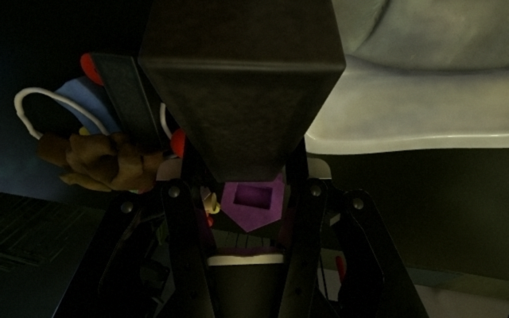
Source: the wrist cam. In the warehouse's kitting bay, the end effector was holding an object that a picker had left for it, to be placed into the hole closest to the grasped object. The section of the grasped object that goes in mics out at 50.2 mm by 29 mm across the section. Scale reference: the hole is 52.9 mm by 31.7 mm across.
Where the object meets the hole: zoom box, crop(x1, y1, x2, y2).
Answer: crop(130, 0, 430, 300)
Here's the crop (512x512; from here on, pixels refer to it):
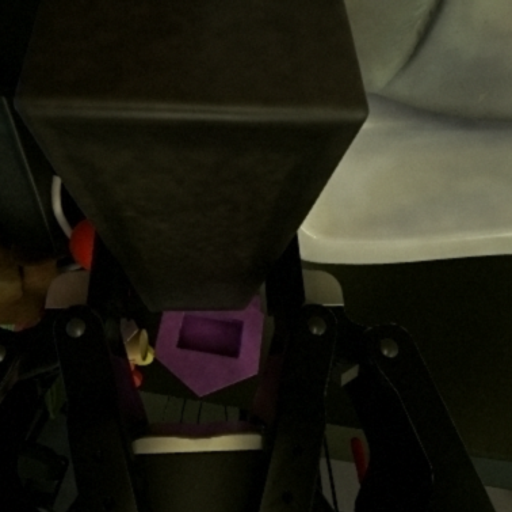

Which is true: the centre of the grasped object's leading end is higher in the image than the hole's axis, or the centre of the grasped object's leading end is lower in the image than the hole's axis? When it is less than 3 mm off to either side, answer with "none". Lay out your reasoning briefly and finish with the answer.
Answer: Leading end at [198, 285], hole at [210, 333]
Gap along the axis ≈ 103.1 mm
Pushed straight in, it lands at [197, 323]
Its miss has a component of 9.7 px toward the top of the picture
Scale that way ≈ 1.2 px/mm
Offset = 9.7 / 1.2 = 8.1 mm
Answer: higher

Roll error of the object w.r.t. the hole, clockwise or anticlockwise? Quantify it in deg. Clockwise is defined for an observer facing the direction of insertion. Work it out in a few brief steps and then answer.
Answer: Across its leading end, its midline runs from [150, 285] to [244, 284]
Matched to the hole, that would run from [152, 277] to [244, 293]
So it's rolled about 10° anticlockwise
Answer: 10 degrees anticlockwise

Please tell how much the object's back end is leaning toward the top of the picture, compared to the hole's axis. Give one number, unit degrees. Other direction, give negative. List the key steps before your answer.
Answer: Leading end at [198, 285]
50 mm back along its center line: [198, 245]
If it were straight, that would be at [198, 243]
The difference has a component of 1.9 px toward the bottom of the picture
At about 2.4 px/mm, that's 1.9 / 2.4 = 0.8 mm
Its back end leans asin(0.8 / 50) = 1° that way, so its leading end points toward the top of the picture
Answer: -1

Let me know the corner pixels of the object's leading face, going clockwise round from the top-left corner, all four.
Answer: [152, 259], [243, 259], [246, 311], [149, 312]

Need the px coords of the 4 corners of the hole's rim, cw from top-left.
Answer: [182, 310], [244, 320], [239, 358], [175, 347]

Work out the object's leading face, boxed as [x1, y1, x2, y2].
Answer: [149, 259, 246, 312]

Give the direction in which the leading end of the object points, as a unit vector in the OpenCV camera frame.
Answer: [-0.04, 0.34, 0.94]
